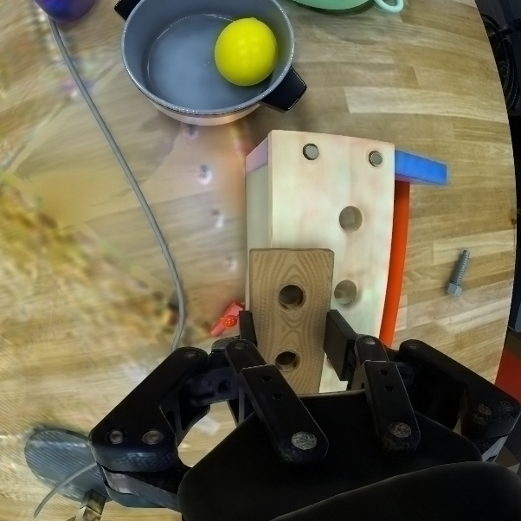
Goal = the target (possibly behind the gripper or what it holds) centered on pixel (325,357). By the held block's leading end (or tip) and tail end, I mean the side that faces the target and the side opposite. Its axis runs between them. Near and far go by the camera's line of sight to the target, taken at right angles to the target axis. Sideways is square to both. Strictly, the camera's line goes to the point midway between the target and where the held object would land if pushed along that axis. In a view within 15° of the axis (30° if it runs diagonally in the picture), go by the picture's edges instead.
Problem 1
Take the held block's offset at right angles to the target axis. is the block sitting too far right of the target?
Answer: no

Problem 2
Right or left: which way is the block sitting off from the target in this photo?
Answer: left

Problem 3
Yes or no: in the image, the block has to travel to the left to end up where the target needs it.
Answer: No

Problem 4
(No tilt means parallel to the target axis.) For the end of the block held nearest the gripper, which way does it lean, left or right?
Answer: left

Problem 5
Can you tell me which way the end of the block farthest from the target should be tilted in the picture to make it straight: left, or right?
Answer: Right

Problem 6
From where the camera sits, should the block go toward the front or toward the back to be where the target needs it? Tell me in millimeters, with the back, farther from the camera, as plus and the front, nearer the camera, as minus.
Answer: +32.8 mm

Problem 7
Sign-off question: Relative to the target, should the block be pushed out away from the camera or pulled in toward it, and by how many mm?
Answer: Out away from the camera, 32.8 mm
